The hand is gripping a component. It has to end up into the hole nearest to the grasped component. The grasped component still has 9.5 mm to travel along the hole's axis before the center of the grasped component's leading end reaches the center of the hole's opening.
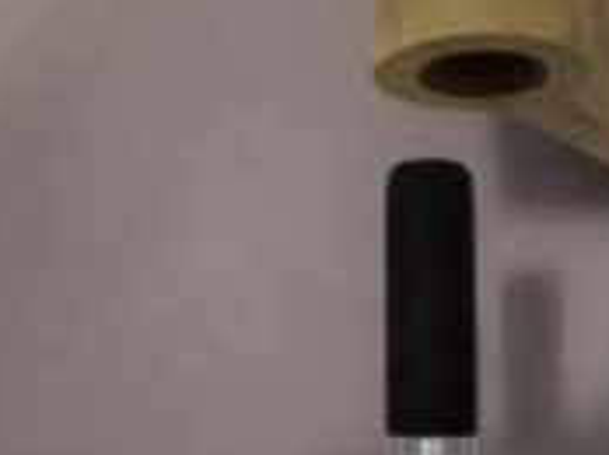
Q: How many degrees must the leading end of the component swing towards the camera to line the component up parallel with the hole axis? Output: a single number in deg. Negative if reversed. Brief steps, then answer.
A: If it were straight, the component would be seen about 74° from end-on
It's seen about 75° from end-on
Its rear end leans 75 - 74 = 1° further from the camera, so its leading end points nearer to the camera
=> -1
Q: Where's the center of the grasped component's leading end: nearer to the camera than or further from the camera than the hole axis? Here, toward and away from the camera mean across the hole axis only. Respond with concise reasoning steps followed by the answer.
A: Leading end at (429, 168), hole at (482, 75)
Gap along the axis ≈ 9.5 mm
Pushed straight in, it lands at (426, 85)
Its miss has a component of 7.6 px further from the camera
Scale that way ≈ 3.26 px/mm
Offset = 7.6 / 3.26 = 2.3 mm
=> further
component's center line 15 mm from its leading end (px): (430, 306)
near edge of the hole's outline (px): (483, 50)
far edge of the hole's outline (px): (481, 98)
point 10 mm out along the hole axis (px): (486, 164)
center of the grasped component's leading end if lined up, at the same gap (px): (486, 160)
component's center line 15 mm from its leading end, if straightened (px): (433, 306)
